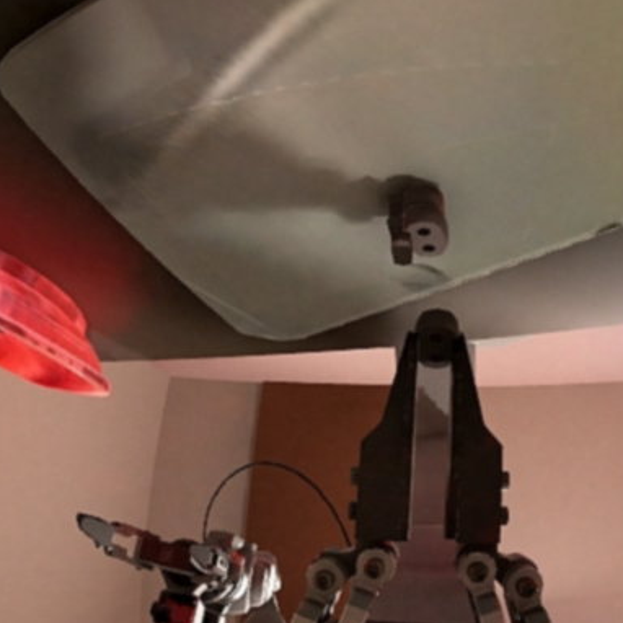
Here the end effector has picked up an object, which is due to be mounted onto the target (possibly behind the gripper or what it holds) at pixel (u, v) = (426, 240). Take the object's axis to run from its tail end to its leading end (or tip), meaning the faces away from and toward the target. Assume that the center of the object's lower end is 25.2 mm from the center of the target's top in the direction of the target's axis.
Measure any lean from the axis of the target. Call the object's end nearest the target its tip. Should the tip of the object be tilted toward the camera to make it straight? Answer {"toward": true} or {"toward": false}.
{"toward": true}

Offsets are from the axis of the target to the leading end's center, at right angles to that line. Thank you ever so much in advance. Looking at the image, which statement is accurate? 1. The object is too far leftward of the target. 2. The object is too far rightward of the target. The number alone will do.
2

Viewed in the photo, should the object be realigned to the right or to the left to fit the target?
Left

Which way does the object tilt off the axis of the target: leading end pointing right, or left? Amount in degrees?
1° right

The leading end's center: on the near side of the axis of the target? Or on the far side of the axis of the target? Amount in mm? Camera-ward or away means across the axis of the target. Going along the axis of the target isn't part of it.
12.1 mm to the far side

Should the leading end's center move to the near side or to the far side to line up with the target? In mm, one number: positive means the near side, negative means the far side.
12.1
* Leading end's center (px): (436, 330)
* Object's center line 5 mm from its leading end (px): (436, 343)
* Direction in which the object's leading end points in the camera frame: [0.07, -0.67, 0.74]
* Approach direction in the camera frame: [0.04, -0.88, 0.47]
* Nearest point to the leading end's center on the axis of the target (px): (425, 313)
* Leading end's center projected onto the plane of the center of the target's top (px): (436, 261)
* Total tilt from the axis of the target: 20°
